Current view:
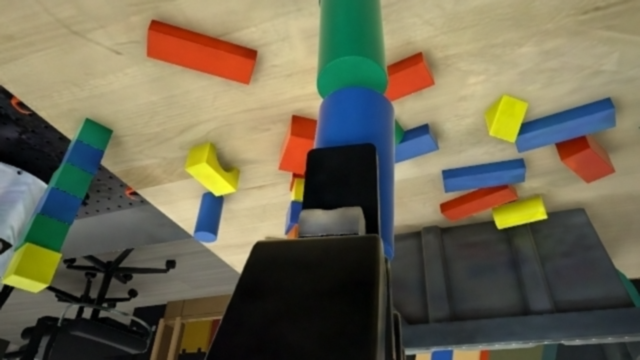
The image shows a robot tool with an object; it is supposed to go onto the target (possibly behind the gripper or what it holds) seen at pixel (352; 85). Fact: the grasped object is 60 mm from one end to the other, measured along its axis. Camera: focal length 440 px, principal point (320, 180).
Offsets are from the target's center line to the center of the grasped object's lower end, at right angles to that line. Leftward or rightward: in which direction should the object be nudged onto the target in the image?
Leftward
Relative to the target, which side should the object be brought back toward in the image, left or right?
Left
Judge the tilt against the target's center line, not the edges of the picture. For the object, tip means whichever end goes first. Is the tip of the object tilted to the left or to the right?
The tip is tilted to the right.
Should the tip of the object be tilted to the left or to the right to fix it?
The tip should be tilted to the left.
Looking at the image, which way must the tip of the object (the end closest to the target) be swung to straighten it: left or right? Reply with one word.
left
